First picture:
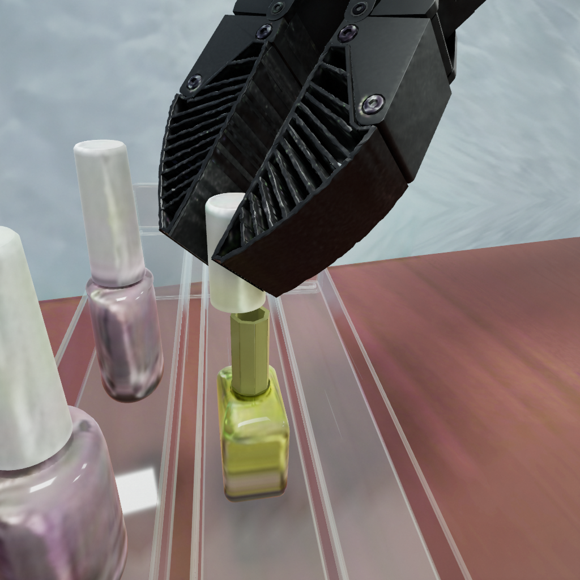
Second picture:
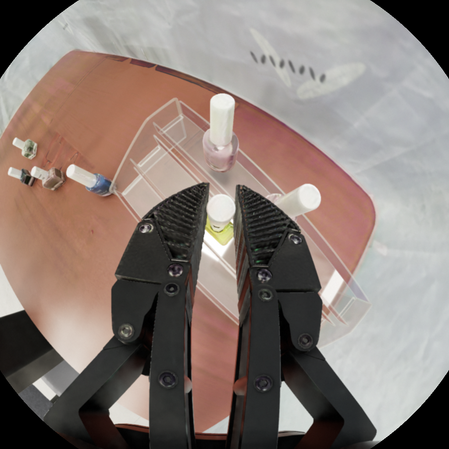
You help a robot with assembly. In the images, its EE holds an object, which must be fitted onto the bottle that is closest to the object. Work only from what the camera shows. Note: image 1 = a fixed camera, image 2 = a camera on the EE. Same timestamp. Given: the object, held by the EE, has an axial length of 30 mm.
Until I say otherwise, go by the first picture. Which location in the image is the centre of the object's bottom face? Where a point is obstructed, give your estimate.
(238, 298)

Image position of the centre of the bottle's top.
(250, 313)

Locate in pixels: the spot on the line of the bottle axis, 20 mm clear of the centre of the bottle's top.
(249, 253)

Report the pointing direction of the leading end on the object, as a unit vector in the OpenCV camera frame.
[-0.02, 0.88, 0.48]

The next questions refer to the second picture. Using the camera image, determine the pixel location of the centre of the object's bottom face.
(219, 215)

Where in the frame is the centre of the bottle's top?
(217, 221)

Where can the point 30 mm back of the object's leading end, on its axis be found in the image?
(221, 207)

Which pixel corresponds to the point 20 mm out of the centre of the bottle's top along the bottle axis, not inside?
(218, 218)

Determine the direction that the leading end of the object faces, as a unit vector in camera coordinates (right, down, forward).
[-0.05, 0.09, 1.00]

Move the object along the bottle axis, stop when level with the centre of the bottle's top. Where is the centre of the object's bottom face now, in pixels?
(219, 216)

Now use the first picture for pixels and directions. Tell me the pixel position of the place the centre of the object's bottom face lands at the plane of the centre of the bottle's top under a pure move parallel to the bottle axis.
(238, 317)

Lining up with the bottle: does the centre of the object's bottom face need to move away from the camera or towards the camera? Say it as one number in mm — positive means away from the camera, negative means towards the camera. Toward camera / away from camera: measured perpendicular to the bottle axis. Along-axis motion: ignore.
2

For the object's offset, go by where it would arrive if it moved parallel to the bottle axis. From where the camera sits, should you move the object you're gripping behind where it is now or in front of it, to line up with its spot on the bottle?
Behind

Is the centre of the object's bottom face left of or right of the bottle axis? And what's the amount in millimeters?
Left, 4 mm

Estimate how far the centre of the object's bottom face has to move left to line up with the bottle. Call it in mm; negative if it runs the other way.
-4

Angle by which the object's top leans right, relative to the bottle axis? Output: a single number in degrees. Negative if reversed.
-1

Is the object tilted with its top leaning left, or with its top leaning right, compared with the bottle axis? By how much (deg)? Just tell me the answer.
Left, 1°

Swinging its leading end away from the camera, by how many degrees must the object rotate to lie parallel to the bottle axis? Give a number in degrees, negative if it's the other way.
0

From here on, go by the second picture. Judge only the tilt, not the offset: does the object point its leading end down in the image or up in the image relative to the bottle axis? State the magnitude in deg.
0°
